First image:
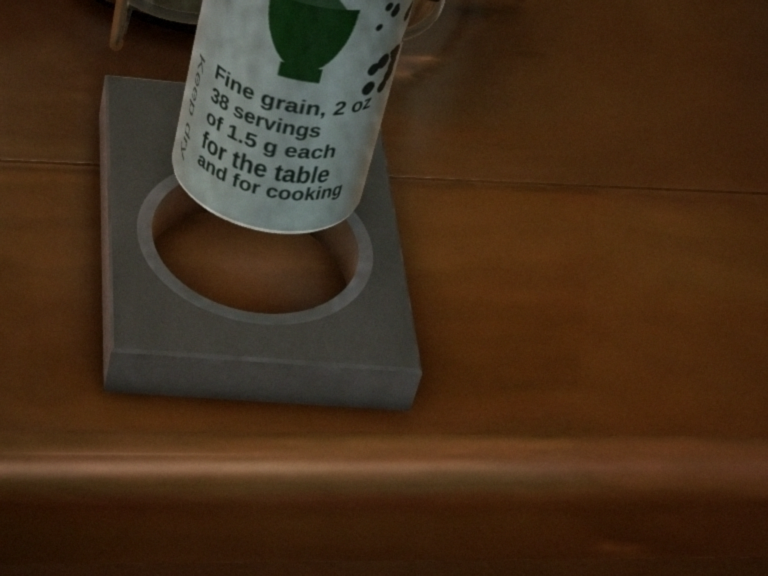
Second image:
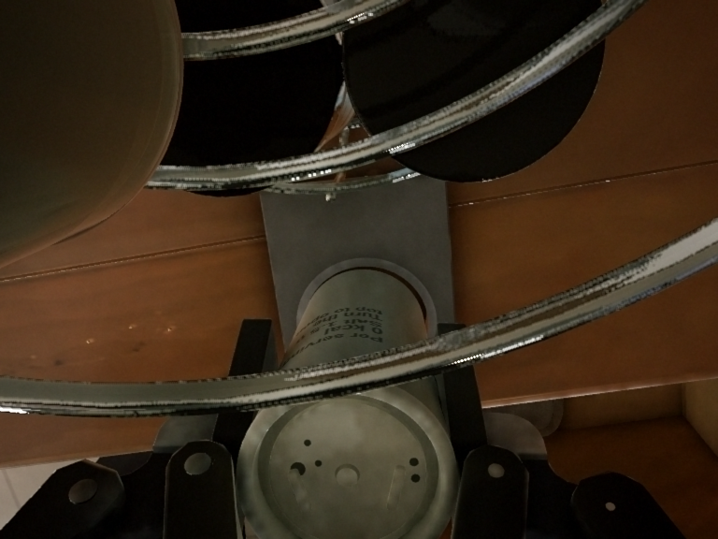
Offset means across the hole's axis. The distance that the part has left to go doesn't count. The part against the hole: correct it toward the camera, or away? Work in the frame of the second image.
away
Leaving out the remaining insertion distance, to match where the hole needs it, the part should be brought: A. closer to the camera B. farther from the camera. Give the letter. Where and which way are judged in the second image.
B
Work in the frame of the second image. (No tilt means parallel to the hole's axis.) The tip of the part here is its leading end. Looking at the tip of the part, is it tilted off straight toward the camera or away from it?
Away
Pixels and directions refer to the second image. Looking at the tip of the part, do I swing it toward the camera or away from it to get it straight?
Toward
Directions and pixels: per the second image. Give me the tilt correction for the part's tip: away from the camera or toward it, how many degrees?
Toward the camera, 5.5°
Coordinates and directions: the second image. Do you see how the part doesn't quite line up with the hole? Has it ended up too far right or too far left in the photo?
It's ended up too far left.
